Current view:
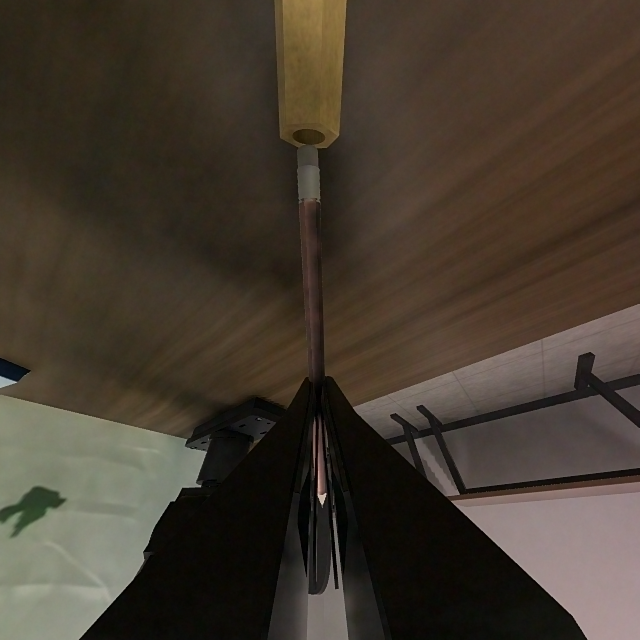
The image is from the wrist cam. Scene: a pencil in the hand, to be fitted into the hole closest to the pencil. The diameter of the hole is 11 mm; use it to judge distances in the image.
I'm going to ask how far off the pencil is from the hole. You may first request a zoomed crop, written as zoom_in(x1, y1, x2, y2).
zoom_in(240, 90, 410, 260)
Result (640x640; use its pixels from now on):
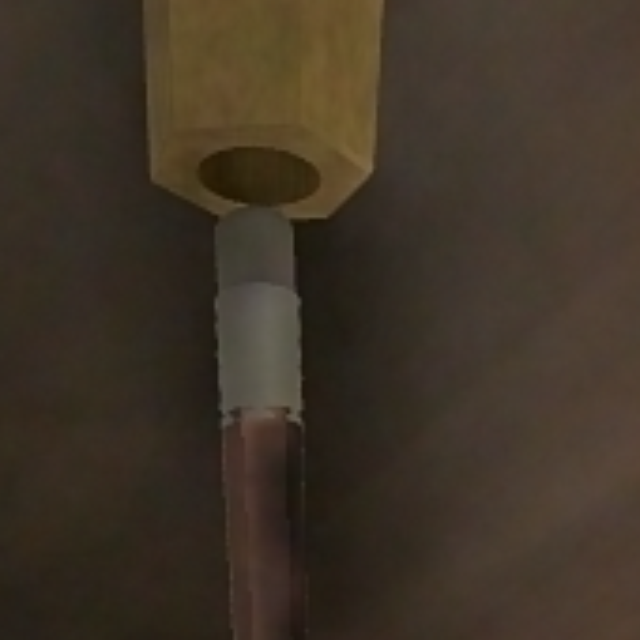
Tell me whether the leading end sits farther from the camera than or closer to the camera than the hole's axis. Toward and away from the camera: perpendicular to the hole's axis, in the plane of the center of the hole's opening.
Closer
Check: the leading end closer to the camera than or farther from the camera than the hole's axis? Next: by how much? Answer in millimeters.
3.0 mm closer
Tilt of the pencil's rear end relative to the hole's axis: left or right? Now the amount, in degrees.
3.2° right
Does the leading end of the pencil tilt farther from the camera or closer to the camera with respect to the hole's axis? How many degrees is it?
5.3° farther
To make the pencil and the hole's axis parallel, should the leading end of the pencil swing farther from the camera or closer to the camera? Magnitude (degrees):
5.3° closer
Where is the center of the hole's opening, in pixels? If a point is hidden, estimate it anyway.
[259, 178]
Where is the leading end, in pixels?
[253, 220]
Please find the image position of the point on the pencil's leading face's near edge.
[253, 198]
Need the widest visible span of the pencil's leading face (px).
79
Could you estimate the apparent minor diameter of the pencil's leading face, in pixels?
42
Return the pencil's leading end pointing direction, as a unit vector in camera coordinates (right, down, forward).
[-0.03, -0.95, -0.31]
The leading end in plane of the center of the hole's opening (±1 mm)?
No
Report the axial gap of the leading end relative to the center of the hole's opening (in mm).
4.0
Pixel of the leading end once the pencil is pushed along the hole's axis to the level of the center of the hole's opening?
[254, 161]
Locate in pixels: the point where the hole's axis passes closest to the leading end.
[259, 235]
